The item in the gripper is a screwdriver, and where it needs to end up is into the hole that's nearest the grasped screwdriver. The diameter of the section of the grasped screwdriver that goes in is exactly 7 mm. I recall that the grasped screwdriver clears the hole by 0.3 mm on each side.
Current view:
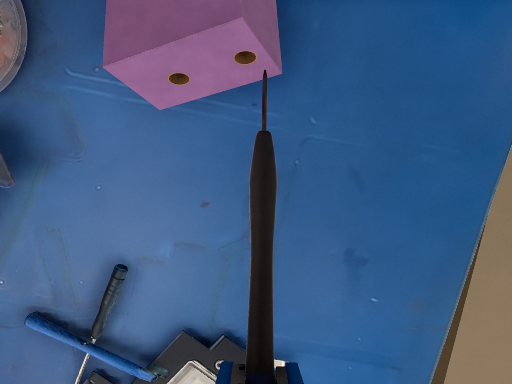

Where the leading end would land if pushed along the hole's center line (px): [264, 60]
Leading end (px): [265, 69]
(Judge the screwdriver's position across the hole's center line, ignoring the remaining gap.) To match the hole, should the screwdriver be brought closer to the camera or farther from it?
Closer
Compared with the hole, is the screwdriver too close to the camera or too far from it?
Too far
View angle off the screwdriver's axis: 56°
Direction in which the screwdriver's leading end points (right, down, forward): [0.02, -0.94, 0.33]
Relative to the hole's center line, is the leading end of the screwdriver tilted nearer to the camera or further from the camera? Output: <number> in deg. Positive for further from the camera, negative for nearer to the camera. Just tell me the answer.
0
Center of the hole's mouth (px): [245, 57]
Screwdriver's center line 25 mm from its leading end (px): [264, 132]
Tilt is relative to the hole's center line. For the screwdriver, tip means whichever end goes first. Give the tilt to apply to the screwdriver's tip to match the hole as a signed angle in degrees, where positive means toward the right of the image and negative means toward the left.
-5°
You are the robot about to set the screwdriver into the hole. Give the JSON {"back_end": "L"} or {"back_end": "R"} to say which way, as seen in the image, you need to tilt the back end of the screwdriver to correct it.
{"back_end": "R"}
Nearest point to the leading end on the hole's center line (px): [245, 66]
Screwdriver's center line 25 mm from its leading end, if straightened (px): [269, 132]
